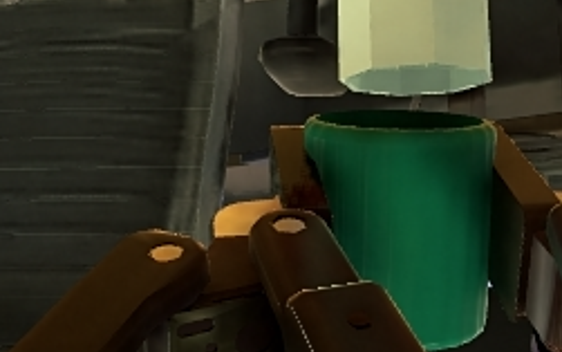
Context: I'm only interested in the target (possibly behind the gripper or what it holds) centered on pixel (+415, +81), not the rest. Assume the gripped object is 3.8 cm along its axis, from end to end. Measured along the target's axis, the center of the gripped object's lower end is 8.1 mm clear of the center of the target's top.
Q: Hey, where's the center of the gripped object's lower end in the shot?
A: x=398, y=118
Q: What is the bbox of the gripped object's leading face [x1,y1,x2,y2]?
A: [305, 108, 496, 131]
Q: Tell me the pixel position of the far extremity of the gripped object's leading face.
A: x=400, y=108
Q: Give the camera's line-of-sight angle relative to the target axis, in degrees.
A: 78
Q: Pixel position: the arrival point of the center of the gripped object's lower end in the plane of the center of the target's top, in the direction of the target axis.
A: x=396, y=75
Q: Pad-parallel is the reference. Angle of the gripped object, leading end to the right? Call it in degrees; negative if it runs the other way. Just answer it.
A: +2
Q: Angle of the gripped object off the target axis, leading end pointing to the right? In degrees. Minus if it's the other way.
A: +3
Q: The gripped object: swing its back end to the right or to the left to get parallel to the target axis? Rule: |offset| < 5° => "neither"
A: neither
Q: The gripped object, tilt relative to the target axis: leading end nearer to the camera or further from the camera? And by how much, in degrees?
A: 16° nearer
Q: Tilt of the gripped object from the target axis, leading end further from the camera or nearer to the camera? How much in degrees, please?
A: 16° nearer
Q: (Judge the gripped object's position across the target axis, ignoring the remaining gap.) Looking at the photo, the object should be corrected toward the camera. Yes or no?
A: No
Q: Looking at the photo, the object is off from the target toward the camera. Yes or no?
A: Yes
